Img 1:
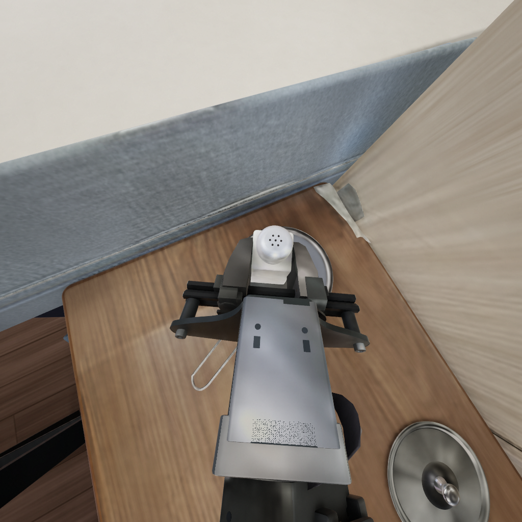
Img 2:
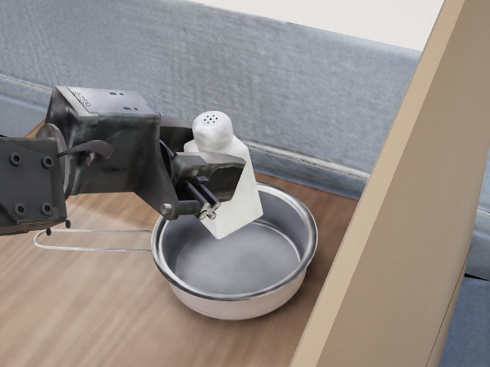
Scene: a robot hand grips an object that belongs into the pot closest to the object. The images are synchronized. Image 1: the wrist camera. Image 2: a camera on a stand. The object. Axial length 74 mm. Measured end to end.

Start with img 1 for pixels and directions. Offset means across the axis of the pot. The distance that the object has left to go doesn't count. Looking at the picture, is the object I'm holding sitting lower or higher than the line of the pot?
higher

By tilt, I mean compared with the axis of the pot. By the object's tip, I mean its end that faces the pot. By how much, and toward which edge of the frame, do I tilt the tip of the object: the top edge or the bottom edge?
3° toward the bottom edge

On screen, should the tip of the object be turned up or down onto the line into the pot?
down

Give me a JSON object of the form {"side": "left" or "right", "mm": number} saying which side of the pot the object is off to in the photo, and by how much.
{"side": "left", "mm": 14.8}

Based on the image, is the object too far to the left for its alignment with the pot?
Yes
